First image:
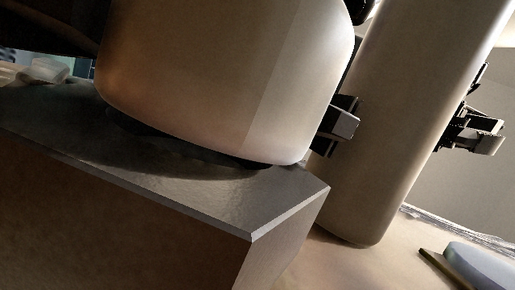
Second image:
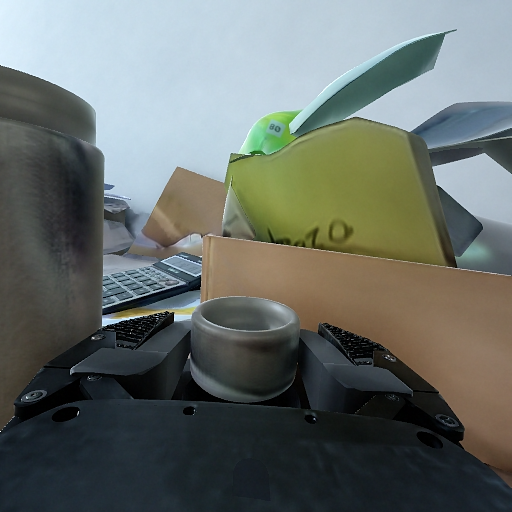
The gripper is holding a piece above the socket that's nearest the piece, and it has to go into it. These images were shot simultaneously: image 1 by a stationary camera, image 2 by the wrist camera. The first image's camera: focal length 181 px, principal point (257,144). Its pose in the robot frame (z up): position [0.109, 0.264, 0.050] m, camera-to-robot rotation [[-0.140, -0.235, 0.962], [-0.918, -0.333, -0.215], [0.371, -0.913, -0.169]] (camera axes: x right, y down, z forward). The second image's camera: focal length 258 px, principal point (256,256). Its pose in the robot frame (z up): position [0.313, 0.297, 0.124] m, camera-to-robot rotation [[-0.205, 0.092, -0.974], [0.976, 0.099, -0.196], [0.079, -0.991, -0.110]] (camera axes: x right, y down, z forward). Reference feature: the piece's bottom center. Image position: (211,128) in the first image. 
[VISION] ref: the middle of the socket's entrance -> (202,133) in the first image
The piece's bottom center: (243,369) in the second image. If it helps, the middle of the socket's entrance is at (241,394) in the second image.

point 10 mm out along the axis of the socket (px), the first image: (210,110)
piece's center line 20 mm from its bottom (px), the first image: (232,70)
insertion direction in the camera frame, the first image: [-0.37, 0.91, 0.17]
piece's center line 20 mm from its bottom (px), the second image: (245,337)
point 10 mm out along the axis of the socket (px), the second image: (243,377)
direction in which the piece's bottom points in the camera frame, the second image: [-0.07, 0.99, 0.13]
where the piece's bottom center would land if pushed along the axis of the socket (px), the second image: (242,378)
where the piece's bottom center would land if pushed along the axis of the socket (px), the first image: (206,144)
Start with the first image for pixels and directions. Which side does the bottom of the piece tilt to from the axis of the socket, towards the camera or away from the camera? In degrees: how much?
1 deg towards
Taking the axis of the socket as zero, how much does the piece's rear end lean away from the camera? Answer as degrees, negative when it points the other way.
1
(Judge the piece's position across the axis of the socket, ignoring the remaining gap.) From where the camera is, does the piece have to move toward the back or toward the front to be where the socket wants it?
back
